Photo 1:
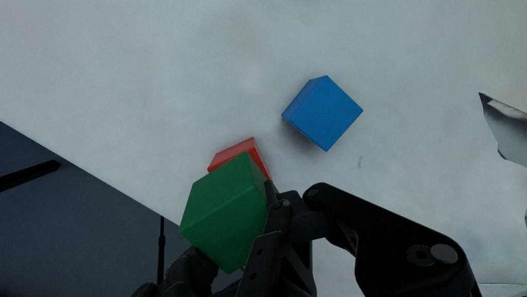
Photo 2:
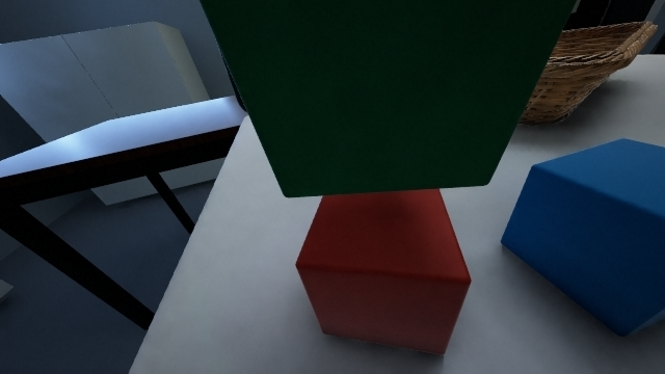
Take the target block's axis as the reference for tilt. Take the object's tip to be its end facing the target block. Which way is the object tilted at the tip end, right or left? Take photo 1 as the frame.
Left

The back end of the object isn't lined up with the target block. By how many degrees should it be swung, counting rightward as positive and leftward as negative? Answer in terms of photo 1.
-6°

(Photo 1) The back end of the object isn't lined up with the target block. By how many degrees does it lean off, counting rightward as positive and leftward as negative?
+6°

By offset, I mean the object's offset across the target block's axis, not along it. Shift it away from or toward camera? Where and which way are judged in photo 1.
Away

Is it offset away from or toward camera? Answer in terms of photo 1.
Toward

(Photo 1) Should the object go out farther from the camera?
Yes

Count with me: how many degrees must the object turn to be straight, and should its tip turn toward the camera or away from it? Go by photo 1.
6 degrees, away from the camera.

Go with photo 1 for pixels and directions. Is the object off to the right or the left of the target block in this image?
The left

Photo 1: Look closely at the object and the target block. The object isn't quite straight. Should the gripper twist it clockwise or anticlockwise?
clockwise

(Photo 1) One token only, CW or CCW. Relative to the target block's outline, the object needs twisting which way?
CW

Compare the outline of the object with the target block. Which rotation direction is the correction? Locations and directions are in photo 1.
Clockwise
